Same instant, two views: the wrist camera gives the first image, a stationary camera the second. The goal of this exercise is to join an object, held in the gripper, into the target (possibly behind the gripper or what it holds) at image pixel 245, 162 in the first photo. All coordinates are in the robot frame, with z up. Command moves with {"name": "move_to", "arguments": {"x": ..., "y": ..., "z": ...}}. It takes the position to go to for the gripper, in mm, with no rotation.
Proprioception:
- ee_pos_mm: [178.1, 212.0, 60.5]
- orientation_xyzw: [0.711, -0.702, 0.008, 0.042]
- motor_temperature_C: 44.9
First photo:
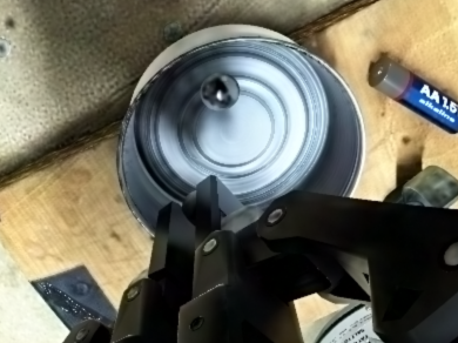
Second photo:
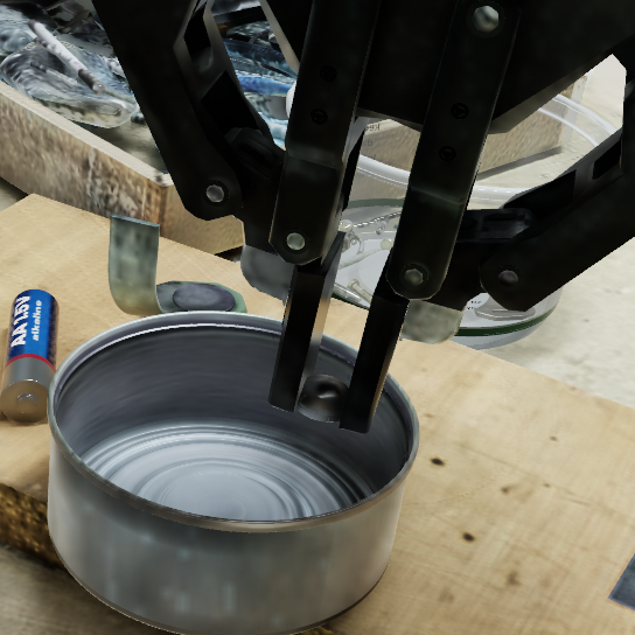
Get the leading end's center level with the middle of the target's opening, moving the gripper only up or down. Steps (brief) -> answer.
Now at [178.1, 212.0, 60.5]
Move by [0.0, 0.0, -6.0]
x: 178.1 + 0.0 = 178.1
y: 212.0 + 0.0 = 212.0
z: 60.5 - 6.0 = 54.5
=> {"name": "move_to", "arguments": {"x": 178.1, "y": 212.0, "z": 54.5}}
